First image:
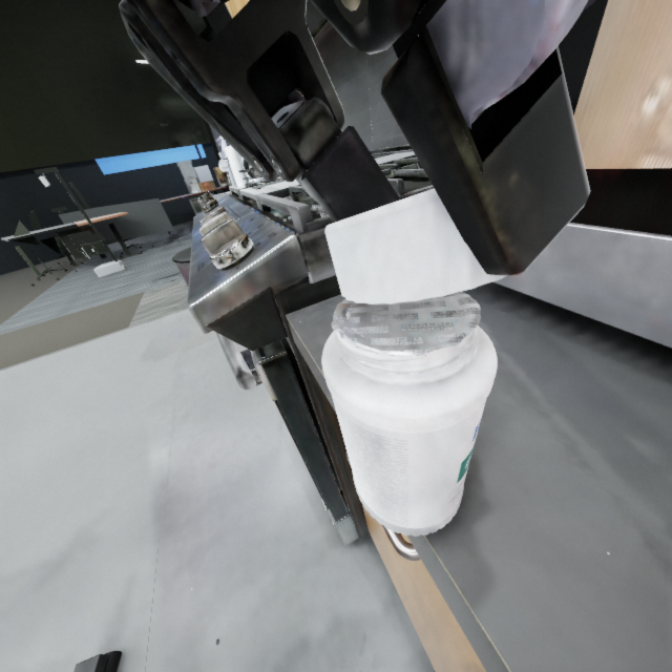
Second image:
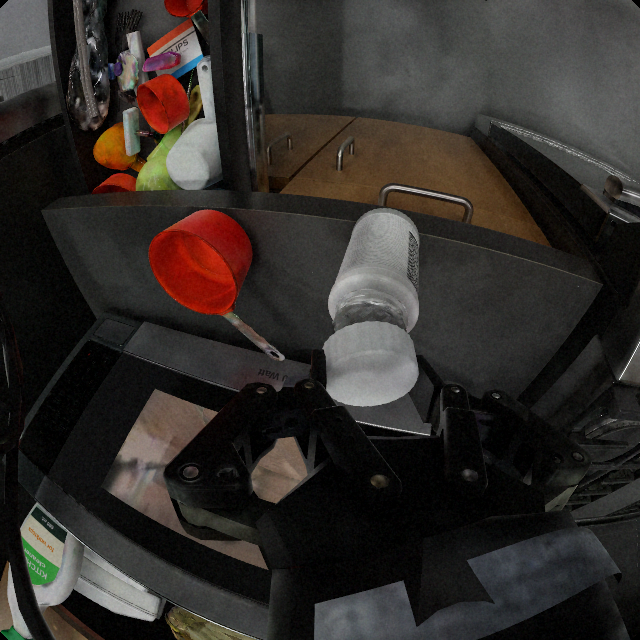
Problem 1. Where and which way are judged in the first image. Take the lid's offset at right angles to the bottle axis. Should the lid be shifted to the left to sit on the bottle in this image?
Yes

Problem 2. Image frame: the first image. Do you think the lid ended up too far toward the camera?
No

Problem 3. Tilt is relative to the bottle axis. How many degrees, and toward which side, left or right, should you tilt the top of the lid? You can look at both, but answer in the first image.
11 degrees, right

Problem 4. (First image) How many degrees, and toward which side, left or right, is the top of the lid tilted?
11 degrees, left

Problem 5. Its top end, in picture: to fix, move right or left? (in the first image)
right

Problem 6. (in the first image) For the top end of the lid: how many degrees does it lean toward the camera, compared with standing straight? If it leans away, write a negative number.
-10°

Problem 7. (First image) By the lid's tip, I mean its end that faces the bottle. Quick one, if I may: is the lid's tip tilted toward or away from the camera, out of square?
Toward
